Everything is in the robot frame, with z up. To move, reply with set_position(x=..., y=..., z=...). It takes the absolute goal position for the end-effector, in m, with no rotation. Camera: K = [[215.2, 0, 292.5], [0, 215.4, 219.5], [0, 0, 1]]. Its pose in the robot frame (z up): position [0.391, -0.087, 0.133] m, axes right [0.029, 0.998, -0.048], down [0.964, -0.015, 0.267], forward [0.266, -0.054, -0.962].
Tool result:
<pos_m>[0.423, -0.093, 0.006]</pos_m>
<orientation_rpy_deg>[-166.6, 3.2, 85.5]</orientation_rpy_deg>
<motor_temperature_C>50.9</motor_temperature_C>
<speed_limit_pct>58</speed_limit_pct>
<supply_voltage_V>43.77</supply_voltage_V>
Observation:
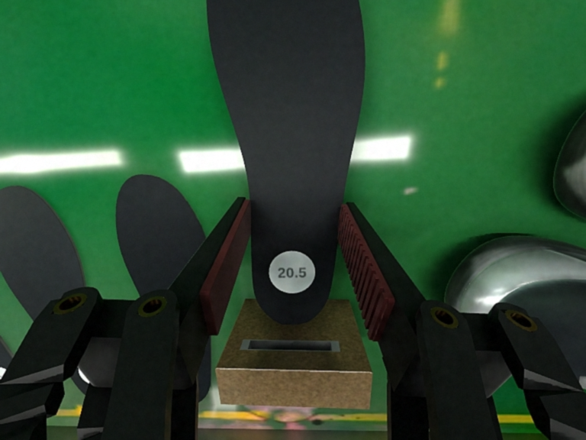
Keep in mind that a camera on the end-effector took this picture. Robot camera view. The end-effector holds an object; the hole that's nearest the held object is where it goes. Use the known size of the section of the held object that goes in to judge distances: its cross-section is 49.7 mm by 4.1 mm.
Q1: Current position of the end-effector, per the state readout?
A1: [0.423, -0.093, 0.006]

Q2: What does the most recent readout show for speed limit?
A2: 58%

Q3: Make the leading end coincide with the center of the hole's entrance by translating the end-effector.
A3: set_position(x=0.427, y=-0.095, z=0.022)

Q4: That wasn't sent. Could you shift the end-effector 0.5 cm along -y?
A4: set_position(x=0.423, y=-0.098, z=0.006)
